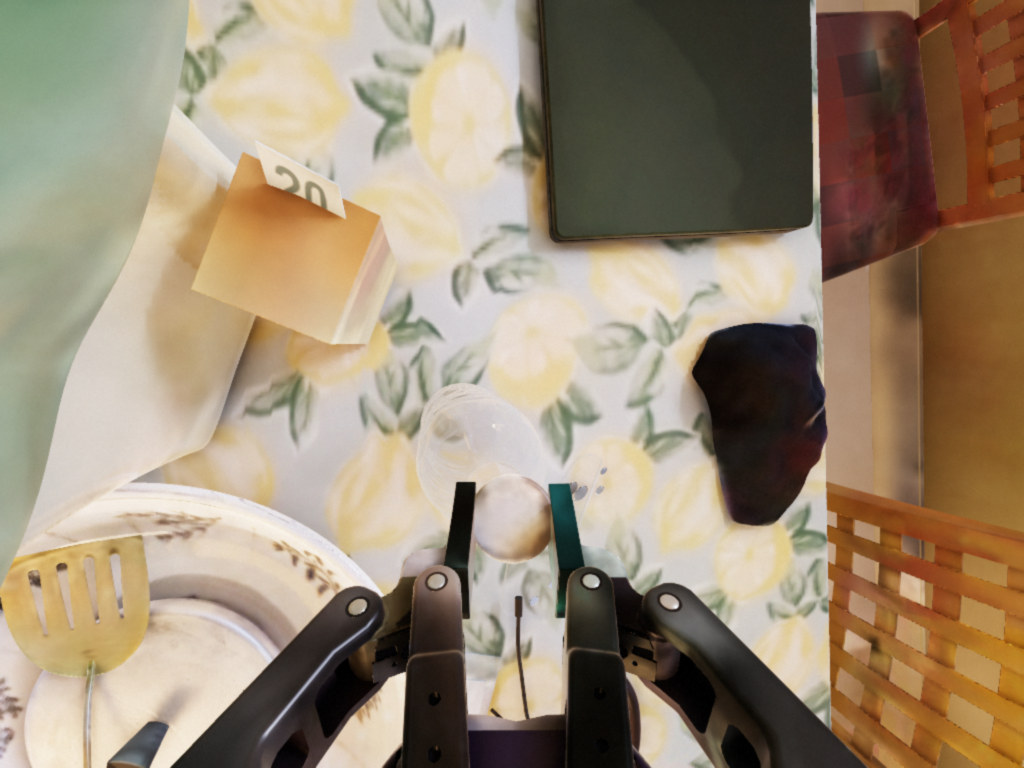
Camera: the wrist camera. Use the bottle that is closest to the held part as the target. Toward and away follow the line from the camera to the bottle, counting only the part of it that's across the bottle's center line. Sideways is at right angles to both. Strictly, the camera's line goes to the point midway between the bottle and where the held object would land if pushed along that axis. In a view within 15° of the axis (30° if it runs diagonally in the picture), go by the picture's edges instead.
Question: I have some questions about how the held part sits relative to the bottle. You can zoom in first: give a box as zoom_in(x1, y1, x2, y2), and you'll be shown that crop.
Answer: zoom_in(420, 430, 570, 580)
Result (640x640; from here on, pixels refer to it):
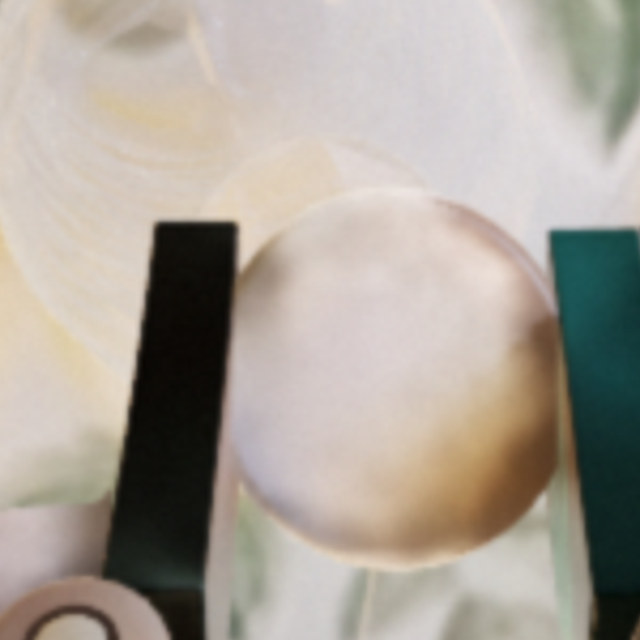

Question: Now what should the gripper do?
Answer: Tilt the held part's rear end 3° right and 16° farther from the camera, pivoting on its leading end. Shift the held part 2 mm left and 4 mm closer to the camera. Then push it straight on.
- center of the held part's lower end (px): [392, 359]
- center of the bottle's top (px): [339, 304]
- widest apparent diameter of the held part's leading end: 351 px
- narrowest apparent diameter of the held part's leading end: 338 px
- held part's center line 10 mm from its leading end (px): [394, 375]
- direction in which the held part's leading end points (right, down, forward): [-0.01, 0.15, 0.99]
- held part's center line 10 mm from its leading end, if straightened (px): [414, 404]
